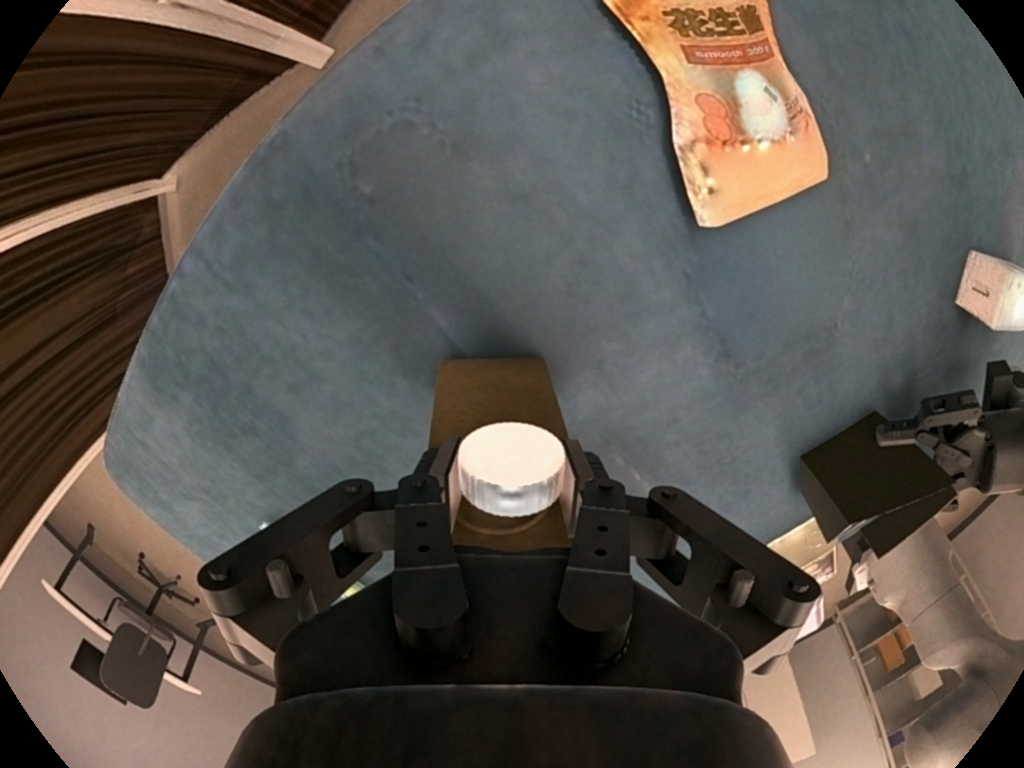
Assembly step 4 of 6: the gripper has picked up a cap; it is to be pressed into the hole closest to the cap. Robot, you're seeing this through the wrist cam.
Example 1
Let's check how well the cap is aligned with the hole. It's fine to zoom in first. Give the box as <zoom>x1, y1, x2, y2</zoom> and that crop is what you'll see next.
<zoom>460, 400, 650, 590</zoom>
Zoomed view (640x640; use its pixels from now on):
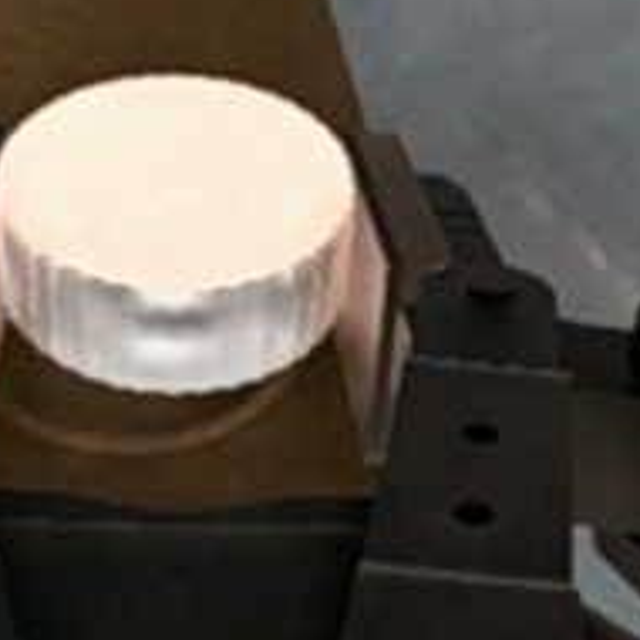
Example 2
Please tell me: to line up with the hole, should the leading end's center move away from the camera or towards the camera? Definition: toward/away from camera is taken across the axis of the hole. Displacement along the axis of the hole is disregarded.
Away
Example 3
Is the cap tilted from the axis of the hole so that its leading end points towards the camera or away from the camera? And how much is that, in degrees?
5° towards
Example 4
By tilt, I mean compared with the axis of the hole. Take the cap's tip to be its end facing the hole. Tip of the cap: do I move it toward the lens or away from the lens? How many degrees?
Away from the lens, 5°
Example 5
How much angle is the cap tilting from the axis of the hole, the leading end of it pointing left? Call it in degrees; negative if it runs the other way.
0
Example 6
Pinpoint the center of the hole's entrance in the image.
(128, 307)
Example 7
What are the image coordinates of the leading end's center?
(172, 269)
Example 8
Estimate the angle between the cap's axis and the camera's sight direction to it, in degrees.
49
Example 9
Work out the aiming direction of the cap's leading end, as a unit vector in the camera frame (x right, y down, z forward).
[-0.02, 0.89, 0.46]
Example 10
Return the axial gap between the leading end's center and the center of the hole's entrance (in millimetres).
11.9
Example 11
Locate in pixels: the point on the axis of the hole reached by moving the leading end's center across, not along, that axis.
(128, 238)
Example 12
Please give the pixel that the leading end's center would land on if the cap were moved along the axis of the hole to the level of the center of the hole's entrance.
(170, 338)
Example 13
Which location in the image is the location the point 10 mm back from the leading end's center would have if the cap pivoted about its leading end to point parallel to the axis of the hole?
(173, 205)
